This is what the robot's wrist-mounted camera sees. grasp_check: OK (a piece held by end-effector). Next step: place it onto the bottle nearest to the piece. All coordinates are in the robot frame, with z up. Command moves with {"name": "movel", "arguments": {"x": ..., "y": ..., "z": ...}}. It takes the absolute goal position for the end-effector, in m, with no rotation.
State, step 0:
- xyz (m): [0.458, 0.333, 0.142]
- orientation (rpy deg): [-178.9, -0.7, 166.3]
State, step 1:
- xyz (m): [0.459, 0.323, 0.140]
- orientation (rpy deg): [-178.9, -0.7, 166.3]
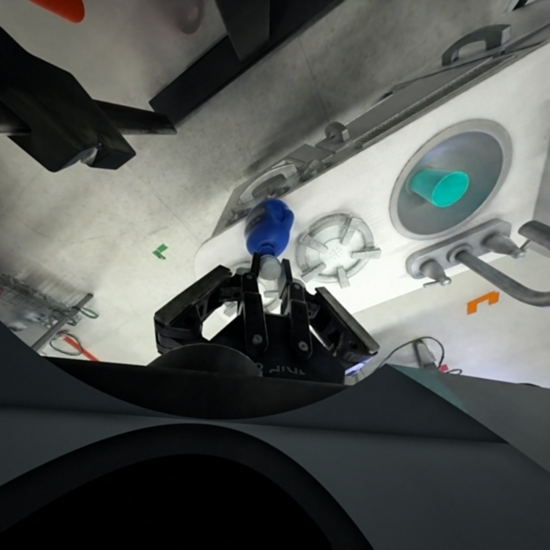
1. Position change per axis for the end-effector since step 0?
[0.001, -0.010, -0.002]
